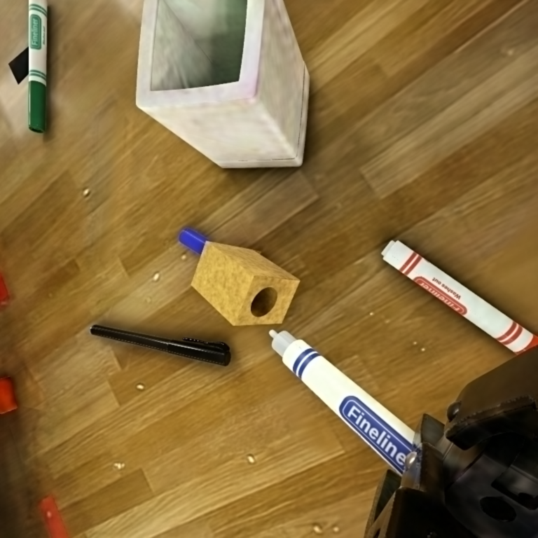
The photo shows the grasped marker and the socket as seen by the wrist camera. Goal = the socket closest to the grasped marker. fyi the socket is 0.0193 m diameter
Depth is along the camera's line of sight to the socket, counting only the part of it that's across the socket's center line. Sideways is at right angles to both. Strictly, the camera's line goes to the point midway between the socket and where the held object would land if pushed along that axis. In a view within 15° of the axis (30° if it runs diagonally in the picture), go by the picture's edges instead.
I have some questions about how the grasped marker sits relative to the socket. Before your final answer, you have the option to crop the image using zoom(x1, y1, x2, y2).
zoom(190, 260, 350, 420)
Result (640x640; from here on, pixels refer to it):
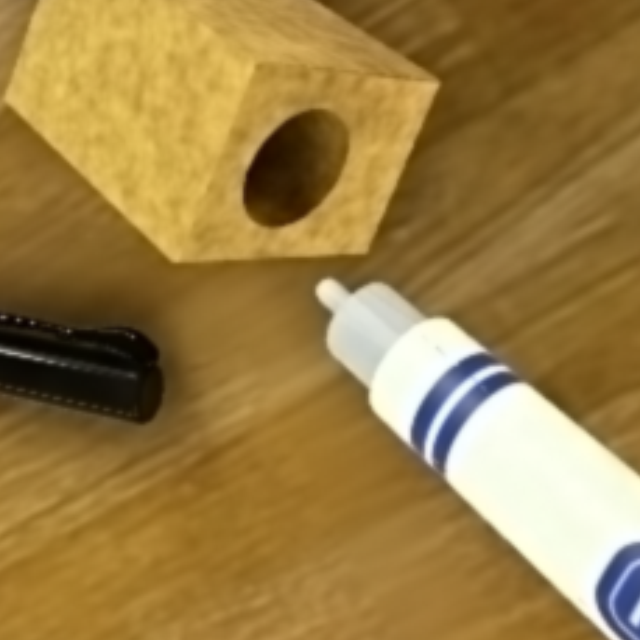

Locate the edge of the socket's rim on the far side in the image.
[327, 195]

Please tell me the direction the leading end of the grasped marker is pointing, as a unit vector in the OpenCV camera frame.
[-0.62, -0.42, 0.66]

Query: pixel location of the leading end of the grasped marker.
[320, 284]

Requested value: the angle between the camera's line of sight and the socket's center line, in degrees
52 degrees

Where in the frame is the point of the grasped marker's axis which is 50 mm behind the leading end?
[623, 553]

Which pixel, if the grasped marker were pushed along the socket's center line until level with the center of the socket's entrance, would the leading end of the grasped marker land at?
[237, 212]

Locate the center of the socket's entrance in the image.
[297, 169]

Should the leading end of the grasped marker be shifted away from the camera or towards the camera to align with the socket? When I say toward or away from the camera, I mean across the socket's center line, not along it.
away

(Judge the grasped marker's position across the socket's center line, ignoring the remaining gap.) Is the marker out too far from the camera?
No

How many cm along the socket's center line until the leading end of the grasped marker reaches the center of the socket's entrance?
1.82 cm
